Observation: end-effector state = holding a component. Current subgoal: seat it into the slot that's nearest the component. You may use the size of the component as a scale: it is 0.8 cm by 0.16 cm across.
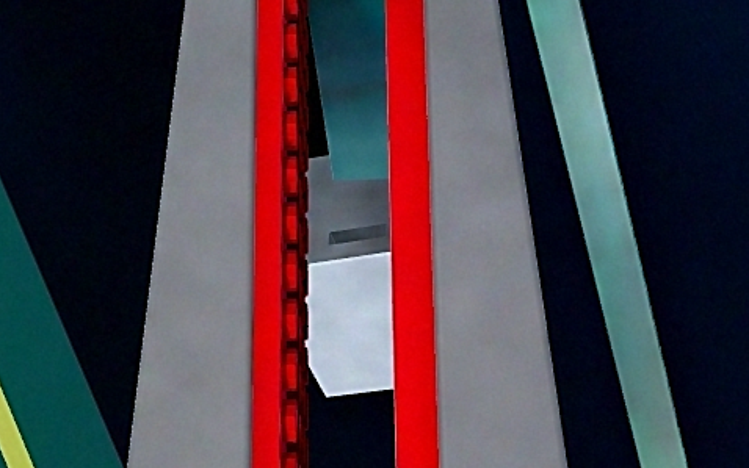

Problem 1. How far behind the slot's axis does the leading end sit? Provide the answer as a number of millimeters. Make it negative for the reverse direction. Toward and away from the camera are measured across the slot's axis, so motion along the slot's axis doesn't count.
-1.9
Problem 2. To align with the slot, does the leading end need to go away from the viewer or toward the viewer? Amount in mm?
1.9 mm away
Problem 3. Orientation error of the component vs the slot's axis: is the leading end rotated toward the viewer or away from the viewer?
Away
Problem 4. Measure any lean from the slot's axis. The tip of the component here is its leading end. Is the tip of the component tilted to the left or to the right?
The tip is tilted to the left.
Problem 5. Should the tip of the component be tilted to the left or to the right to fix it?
The tip should be tilted to the right.
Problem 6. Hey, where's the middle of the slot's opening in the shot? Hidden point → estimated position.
(357, 234)
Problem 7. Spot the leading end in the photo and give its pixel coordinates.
(361, 174)
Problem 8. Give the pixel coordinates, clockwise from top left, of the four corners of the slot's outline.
(329, 232), (386, 223), (385, 236), (328, 245)
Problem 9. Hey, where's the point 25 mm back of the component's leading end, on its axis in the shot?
(357, 126)
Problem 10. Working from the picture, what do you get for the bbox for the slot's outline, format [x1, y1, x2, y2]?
[328, 223, 386, 245]
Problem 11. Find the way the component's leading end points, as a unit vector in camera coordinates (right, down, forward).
[0.07, 0.28, 0.96]
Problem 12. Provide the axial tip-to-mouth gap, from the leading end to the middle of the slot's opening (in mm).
12.7
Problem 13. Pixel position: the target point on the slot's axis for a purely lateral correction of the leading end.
(330, 178)
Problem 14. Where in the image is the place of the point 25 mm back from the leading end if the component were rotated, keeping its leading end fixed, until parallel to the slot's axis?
(304, 50)
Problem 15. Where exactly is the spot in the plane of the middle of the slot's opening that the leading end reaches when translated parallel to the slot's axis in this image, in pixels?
(386, 230)
